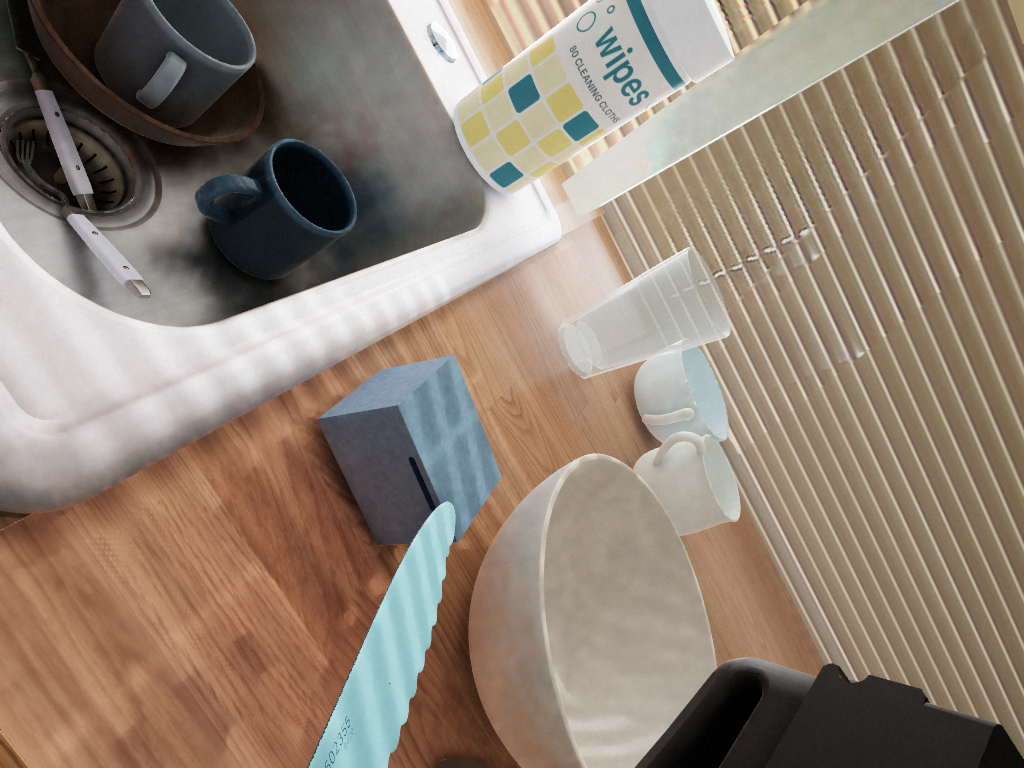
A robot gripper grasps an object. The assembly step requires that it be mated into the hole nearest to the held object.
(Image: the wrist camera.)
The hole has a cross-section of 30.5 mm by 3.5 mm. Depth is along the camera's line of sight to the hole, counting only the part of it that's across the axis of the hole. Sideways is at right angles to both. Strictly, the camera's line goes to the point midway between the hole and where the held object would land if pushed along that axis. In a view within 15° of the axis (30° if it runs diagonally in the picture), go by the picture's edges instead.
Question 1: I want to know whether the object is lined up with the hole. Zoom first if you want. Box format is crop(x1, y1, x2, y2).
crop(280, 420, 550, 690)
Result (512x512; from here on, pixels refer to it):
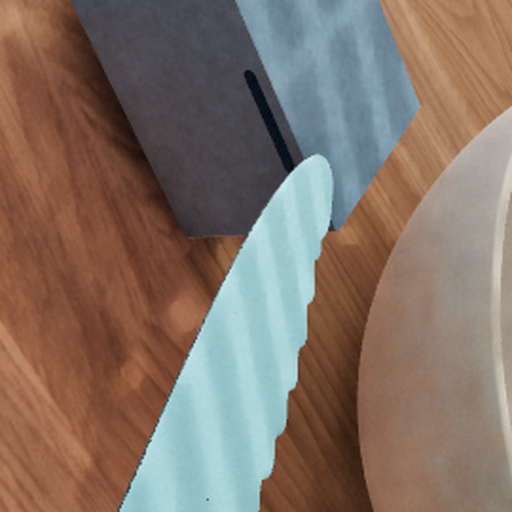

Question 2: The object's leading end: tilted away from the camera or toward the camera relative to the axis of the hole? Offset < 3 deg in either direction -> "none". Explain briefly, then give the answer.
Leading end at (328, 168)
50 mm back along its center line: (270, 297)
If it were straight, that would be at (222, 314)
The difference has a component of 36.7 px toward the camera
At about 3.11 px/mm, that's 36.7 / 3.11 = 11.8 mm
Its back end leans asin(11.8 / 50) = 14° that way, so its leading end points away from the camera
Answer: away

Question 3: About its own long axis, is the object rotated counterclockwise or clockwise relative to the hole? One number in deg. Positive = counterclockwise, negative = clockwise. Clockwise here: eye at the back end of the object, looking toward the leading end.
-6

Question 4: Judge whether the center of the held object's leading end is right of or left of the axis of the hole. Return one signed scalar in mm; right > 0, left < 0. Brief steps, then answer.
Leading end at (328, 168), hole at (270, 122)
Gap along the axis ≈ 3.3 mm
Pushed straight in, it lands at (334, 160)
Its miss has a component of 73.5 px right
Scale that way ≈ 4.1 px/mm
Offset = 73.5 / 4.1 = 17.9 mm
Answer: 17.9

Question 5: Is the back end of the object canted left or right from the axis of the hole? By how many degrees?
6 deg right

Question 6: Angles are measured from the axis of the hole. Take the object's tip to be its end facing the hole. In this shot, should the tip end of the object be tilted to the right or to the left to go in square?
It should be tilted to the right.

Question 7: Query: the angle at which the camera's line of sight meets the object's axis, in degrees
34

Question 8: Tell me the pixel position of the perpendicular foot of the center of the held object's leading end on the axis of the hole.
(263, 130)
